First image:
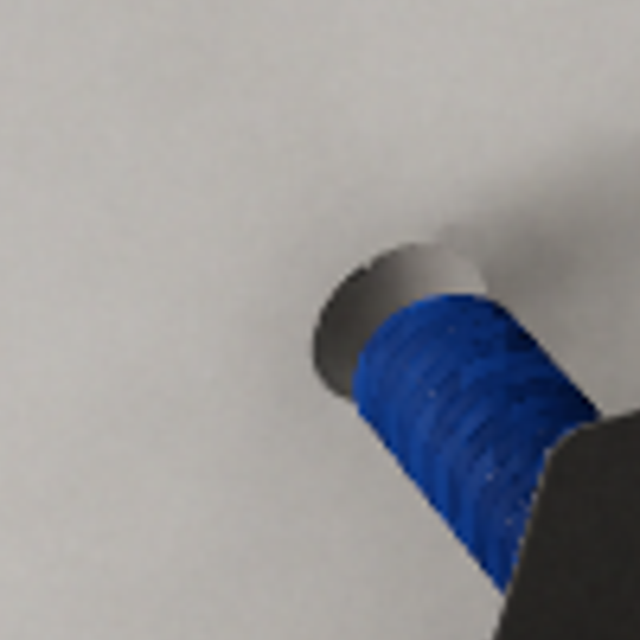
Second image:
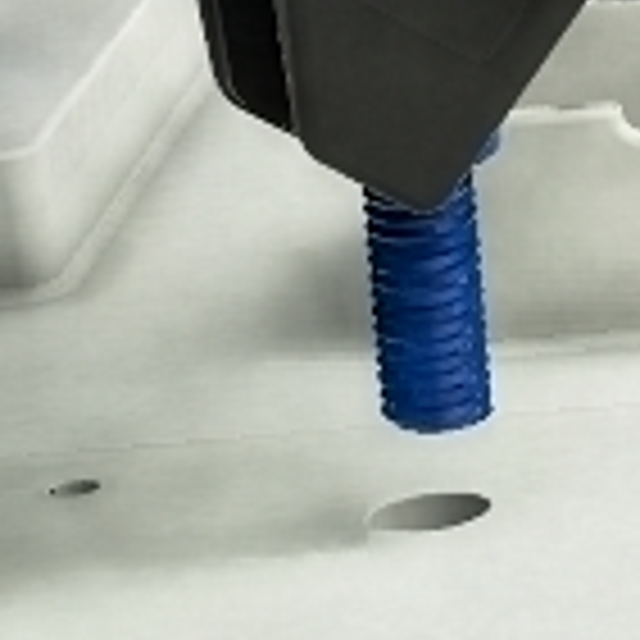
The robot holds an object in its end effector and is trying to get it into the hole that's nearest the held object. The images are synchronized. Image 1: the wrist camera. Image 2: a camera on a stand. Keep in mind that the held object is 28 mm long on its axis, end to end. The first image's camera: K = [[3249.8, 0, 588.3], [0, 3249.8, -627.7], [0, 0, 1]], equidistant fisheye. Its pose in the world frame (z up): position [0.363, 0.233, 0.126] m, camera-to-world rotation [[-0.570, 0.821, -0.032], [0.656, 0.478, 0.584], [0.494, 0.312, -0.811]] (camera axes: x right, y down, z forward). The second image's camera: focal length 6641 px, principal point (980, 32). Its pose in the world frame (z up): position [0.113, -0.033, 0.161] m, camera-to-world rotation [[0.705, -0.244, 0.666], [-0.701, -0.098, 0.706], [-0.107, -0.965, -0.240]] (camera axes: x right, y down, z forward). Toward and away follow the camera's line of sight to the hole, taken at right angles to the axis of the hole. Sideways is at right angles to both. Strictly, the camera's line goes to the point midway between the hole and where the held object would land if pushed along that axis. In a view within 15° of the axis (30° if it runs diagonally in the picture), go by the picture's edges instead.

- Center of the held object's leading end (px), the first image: (437, 365)
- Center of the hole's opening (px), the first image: (400, 326)
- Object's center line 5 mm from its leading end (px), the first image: (483, 421)
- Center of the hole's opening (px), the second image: (428, 510)
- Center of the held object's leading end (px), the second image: (437, 412)
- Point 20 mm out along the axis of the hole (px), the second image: (393, 247)
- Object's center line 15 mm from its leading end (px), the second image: (420, 218)
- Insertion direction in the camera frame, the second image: [0.11, 0.96, 0.24]
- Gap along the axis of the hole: 8.8 mm
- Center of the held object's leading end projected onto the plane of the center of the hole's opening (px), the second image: (452, 529)
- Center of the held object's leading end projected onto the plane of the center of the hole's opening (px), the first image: (349, 262)
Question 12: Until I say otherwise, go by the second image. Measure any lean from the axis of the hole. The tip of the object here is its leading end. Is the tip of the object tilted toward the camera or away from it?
away
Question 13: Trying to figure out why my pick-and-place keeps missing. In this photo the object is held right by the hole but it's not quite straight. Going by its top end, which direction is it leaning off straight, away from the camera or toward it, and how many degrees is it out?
Toward the camera, 6.6°
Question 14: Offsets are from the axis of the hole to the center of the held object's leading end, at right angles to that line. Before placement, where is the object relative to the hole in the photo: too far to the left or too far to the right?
It's too far to the right.
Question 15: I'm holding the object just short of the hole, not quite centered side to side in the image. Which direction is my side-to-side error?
Rightward.
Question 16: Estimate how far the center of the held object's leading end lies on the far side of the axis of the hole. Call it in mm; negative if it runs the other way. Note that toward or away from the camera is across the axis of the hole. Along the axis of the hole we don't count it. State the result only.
-5.1
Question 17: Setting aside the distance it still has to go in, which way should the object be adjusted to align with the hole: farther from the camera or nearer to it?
Farther
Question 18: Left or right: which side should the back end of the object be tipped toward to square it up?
Left
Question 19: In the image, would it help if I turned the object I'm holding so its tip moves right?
Yes
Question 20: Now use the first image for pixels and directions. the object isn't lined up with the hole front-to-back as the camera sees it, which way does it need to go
back, away from the camera
